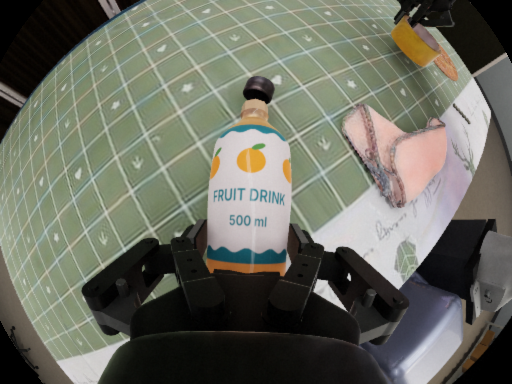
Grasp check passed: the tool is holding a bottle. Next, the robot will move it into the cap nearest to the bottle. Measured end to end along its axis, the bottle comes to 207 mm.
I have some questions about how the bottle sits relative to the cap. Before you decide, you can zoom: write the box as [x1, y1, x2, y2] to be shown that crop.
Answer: [200, 80, 330, 210]
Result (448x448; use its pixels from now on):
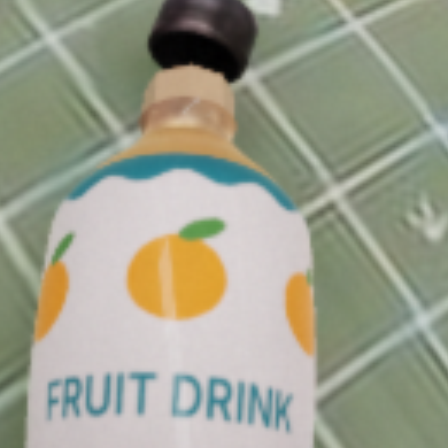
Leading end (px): [189, 93]
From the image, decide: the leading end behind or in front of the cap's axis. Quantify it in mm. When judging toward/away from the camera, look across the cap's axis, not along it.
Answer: In front, 2.8 mm
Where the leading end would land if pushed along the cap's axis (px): [202, 56]
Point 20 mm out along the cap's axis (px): [175, 116]
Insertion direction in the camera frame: [0.28, -0.95, 0.11]
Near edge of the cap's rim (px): [204, 36]
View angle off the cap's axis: 57°
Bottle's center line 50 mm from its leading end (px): [179, 253]
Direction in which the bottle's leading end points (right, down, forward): [0.05, -0.97, 0.26]
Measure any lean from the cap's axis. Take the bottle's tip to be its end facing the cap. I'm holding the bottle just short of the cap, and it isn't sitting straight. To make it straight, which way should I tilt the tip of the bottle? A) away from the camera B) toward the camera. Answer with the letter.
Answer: B
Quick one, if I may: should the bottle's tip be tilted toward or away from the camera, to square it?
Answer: Toward
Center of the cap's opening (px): [195, 59]
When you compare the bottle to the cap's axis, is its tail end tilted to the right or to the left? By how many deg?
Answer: Right, 12°
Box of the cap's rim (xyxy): [152, 32, 240, 85]
